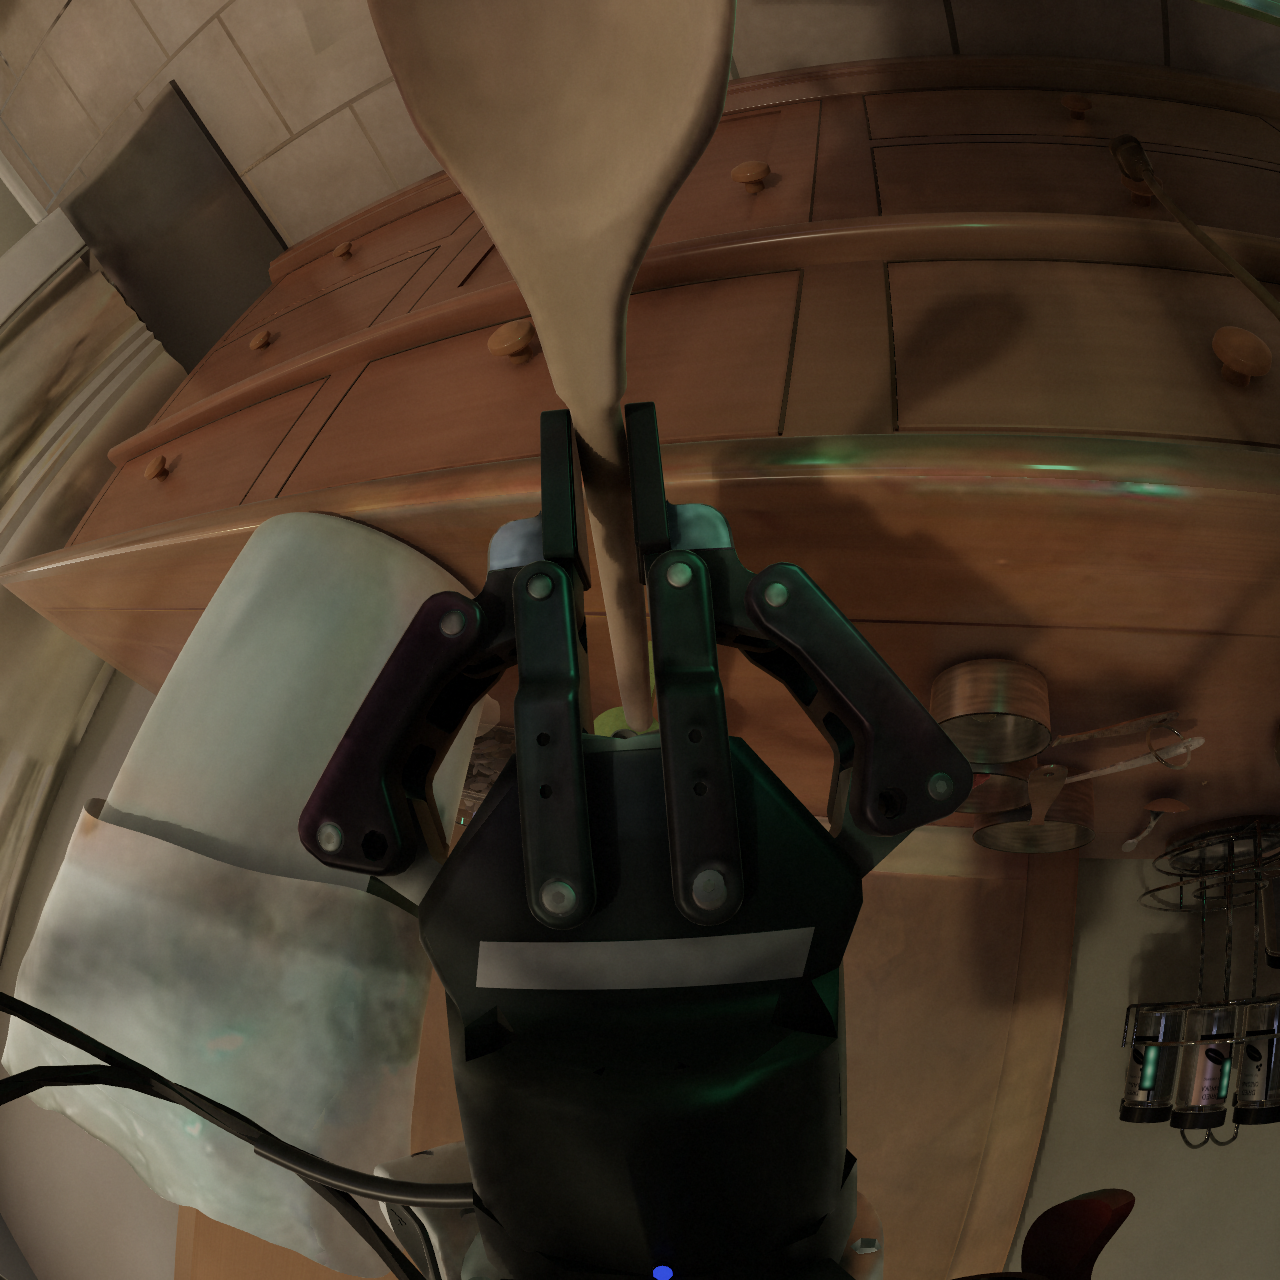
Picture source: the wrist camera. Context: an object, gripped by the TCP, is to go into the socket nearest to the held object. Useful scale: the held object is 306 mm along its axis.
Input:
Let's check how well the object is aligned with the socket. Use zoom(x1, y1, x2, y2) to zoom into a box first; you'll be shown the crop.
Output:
zoom(580, 670, 690, 780)
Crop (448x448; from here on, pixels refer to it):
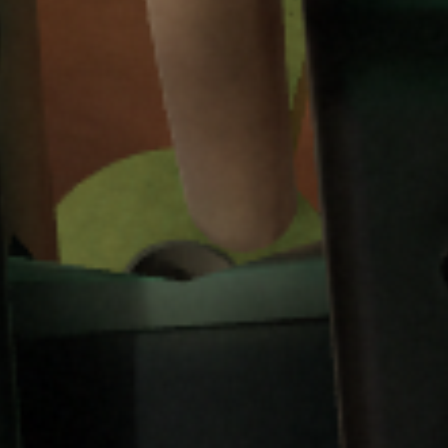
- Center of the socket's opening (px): [184, 295]
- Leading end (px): [244, 211]
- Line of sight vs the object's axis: 21 degrees
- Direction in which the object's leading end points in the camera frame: [0.06, 0.46, 0.88]
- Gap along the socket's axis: 10 mm
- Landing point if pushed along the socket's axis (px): [242, 243]
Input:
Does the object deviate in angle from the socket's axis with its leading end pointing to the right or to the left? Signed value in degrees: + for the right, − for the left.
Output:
4
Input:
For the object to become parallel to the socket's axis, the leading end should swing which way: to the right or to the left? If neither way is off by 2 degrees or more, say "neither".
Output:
Left
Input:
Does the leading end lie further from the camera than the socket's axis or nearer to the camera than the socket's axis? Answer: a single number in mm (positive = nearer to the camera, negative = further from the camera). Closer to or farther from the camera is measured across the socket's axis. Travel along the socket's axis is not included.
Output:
-6
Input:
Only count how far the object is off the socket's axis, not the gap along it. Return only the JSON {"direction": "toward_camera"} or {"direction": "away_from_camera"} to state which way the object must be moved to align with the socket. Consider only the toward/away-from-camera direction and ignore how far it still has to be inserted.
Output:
{"direction": "toward_camera"}
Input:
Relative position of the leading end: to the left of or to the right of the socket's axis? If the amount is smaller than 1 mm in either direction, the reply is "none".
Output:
Right
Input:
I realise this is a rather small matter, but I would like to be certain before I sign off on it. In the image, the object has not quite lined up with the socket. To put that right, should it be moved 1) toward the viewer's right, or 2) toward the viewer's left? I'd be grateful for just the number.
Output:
2
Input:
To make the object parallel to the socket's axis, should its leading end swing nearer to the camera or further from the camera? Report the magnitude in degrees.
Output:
0 degrees
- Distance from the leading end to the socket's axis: 9 mm
